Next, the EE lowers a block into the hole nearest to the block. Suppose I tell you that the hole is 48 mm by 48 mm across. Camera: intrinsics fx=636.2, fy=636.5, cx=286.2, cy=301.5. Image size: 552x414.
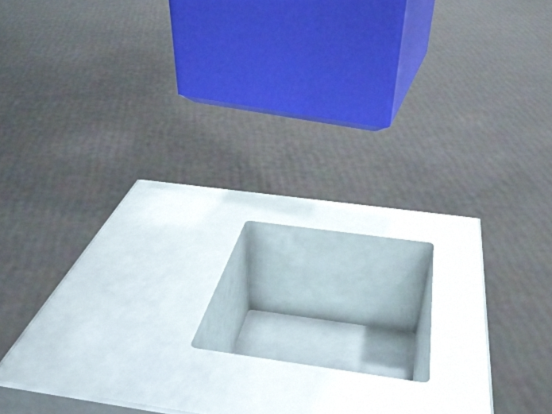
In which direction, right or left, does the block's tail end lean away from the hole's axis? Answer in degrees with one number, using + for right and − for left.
0.1
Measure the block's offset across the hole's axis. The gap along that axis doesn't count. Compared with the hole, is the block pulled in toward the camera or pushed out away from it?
Pushed out
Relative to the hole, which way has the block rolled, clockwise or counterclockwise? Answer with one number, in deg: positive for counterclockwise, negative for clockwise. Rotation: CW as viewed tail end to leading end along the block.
-7.8
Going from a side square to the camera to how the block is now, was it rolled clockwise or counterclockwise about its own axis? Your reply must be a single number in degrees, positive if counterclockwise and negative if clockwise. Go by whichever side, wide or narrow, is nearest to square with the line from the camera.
-16.2
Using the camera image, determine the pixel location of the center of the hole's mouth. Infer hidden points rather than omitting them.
[324, 289]
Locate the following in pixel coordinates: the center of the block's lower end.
[310, 79]
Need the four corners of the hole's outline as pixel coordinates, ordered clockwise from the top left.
[246, 220], [433, 242], [429, 383], [189, 347]
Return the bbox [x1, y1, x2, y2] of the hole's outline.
[189, 220, 433, 383]
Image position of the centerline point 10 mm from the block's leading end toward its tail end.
[312, 35]
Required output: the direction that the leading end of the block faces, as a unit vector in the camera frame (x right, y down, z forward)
[-0.02, 0.76, 0.65]
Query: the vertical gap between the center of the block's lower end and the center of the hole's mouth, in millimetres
35.0
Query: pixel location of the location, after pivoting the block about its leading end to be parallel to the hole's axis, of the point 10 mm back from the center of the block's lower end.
[312, 34]
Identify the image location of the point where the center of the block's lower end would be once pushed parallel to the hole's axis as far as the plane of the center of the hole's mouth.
[305, 209]
